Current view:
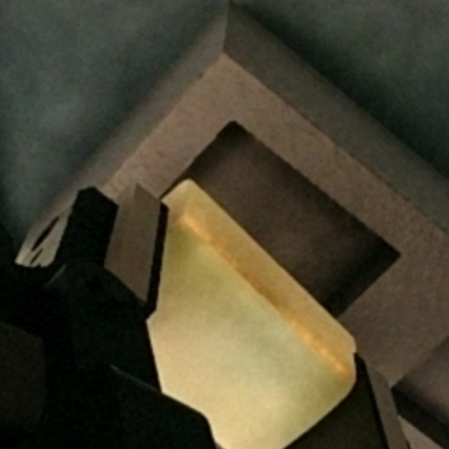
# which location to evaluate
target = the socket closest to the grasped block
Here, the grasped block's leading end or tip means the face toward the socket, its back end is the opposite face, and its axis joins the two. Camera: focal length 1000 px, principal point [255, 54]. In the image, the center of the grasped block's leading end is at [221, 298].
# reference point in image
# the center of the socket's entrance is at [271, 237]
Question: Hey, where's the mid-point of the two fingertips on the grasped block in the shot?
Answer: [221, 336]
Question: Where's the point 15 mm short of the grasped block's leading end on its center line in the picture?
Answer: [216, 348]
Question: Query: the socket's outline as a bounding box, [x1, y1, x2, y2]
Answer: [139, 118, 402, 346]
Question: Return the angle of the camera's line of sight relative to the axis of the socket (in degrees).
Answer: 29°
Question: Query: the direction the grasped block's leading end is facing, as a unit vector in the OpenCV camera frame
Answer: [0.02, -0.30, 0.95]
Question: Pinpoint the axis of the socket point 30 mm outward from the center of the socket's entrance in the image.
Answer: [271, 326]
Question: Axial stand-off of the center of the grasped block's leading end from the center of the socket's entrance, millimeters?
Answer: 22.5 mm
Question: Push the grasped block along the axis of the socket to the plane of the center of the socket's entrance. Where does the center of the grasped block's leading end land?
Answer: [226, 234]
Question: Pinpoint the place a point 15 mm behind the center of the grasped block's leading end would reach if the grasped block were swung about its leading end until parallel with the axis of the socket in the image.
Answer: [216, 350]
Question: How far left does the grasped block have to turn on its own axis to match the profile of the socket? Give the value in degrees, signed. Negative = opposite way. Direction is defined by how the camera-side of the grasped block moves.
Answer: 6
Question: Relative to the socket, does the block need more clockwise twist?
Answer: No.
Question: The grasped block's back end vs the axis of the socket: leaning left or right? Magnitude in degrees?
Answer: 0°
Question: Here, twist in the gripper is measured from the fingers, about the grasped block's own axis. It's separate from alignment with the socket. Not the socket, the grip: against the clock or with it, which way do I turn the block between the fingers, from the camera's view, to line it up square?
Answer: against
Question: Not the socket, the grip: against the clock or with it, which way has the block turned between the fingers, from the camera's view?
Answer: with
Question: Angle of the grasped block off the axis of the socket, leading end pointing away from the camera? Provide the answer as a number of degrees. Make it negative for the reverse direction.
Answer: 1
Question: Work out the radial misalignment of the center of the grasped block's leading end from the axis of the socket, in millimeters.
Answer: 8.6 mm
